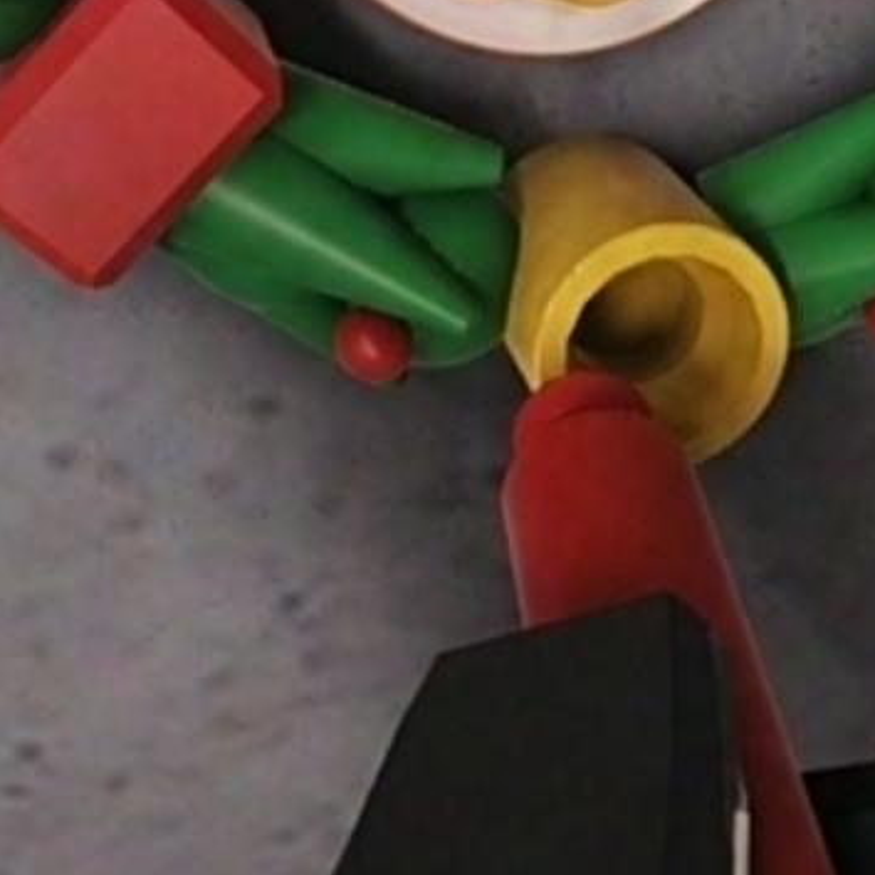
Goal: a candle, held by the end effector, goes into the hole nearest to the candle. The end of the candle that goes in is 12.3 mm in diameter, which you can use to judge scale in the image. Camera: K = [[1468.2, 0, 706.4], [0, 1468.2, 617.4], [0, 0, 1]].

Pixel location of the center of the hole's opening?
(665, 355)
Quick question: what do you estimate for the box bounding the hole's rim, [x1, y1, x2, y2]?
[565, 255, 762, 448]
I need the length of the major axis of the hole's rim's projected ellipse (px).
207 px
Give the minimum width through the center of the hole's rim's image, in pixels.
181 px
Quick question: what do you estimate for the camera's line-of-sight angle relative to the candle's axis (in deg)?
35 degrees
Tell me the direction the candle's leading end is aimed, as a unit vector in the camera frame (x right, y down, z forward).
[-0.21, -0.65, 0.73]
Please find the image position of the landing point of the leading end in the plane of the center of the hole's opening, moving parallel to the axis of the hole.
(570, 405)
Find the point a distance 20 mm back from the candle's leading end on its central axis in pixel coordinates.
(619, 567)
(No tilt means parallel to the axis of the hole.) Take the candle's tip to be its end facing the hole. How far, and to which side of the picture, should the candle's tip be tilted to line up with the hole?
7° to the left
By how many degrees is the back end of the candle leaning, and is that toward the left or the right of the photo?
7°, toward the left.
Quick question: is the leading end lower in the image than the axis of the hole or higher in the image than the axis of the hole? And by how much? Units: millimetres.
Lower, 4 mm
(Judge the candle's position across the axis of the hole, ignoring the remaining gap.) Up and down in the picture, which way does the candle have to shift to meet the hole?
Up
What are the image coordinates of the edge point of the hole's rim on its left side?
(564, 369)
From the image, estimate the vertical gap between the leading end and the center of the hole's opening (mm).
4 mm
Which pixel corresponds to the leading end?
(581, 423)
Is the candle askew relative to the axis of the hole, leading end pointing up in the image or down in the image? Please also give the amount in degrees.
Up, 7 degrees
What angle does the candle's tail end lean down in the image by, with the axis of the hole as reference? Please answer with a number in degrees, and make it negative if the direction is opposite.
7
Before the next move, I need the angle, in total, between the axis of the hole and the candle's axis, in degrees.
10 degrees
